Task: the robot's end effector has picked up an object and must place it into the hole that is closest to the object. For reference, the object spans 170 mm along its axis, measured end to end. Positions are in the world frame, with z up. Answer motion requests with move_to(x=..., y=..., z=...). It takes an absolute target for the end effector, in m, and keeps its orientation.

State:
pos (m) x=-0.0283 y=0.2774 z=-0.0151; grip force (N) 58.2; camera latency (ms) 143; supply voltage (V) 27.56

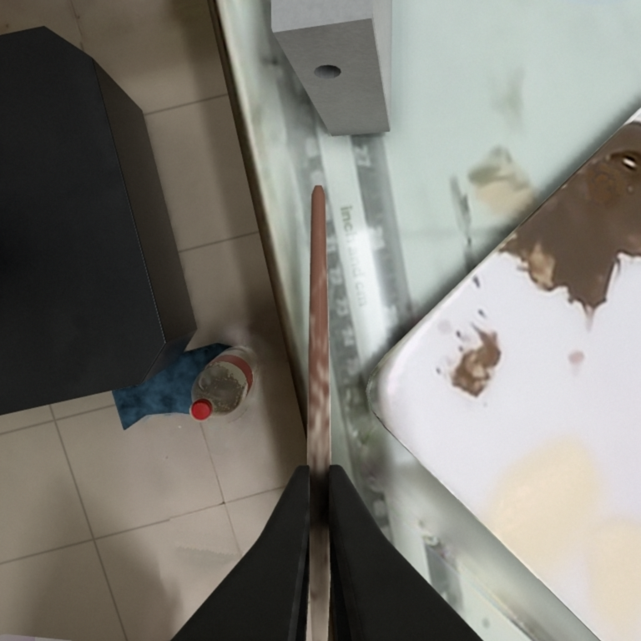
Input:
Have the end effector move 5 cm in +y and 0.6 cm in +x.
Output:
move_to(x=-0.0223, y=0.3274, z=-0.0151)
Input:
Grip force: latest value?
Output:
58.2 N
